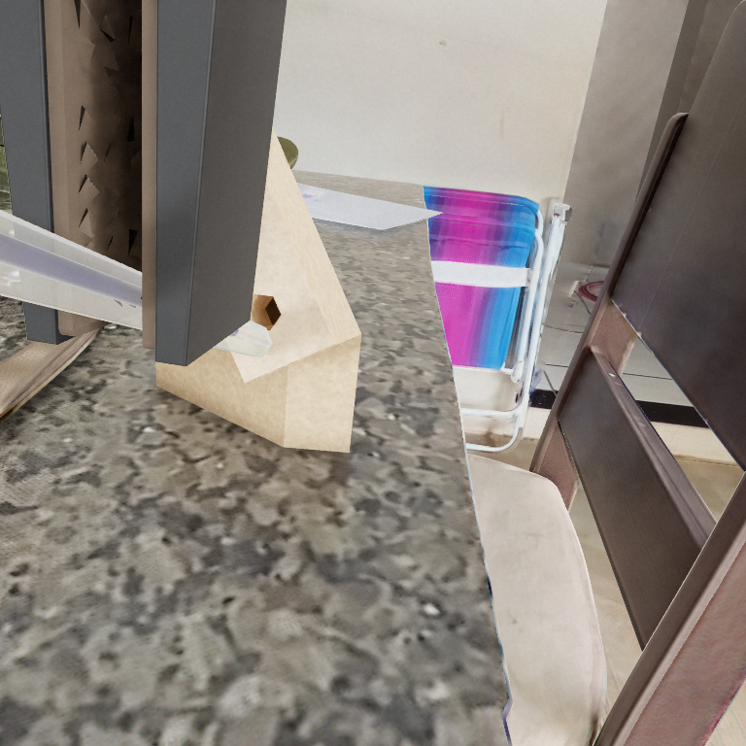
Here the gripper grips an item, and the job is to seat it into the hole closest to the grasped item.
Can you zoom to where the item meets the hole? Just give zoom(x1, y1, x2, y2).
zoom(170, 270, 340, 440)
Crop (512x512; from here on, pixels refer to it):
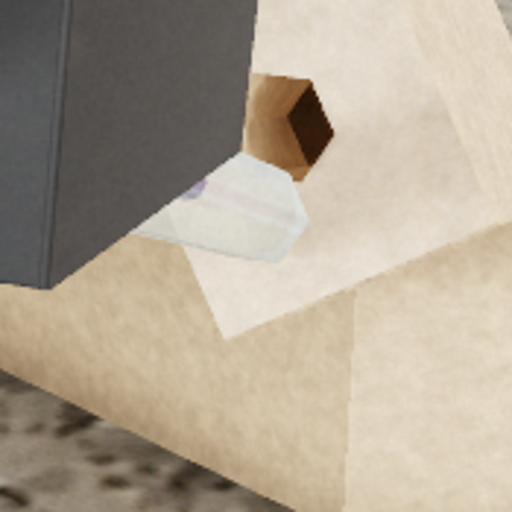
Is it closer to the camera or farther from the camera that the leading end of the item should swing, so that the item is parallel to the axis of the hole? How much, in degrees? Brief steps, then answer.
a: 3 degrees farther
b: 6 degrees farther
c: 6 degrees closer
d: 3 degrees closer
Leading end at (259, 215)
10 mm back along its center line: (223, 203)
If it were straight, that would be at (218, 224)
The difference has a component of 8.5 px closer to the camera
At about 13.2 px/mm, that's 8.5 / 13.2 = 0.6 mm
Its rear end leans asin(0.6 / 10) = 3° that way, so its leading end points farther from the camera
Answer: d
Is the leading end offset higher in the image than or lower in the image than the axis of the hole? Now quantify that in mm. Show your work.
Leading end at (259, 215), hole at (277, 127)
Gap along the axis ≈ 2.2 mm
Pushed straight in, it lands at (268, 213)
Its miss has a component of 83.1 px down in the image
Scale that way ≈ 12.73 px/mm
Offset = 83.1 / 12.73 = 6.5 mm
Answer: Lower, 6.5 mm
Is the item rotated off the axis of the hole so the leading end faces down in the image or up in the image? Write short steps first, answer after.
Leading end at (259, 215)
10 mm back along its center line: (223, 203)
If it were straight, that would be at (218, 224)
The difference has a component of 20.4 px up in the image
At about 13.75 px/mm, that's 20.4 / 13.75 = 1.5 mm
Its rear end leans asin(1.5 / 10) = 9° that way, so its leading end points down in the image
Answer: Down
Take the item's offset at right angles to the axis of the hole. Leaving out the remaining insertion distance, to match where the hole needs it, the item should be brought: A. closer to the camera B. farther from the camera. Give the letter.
A
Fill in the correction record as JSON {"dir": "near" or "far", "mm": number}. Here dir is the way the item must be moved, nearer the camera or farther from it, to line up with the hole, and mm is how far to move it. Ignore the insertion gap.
{"dir": "near", "mm": 1.9}
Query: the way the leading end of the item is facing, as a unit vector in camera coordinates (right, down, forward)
[0.08, 0.04, 1.00]
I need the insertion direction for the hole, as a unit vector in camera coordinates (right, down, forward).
[0.13, -0.12, 0.99]
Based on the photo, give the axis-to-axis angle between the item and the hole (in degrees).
9 degrees
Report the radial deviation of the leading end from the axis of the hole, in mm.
6.8 mm
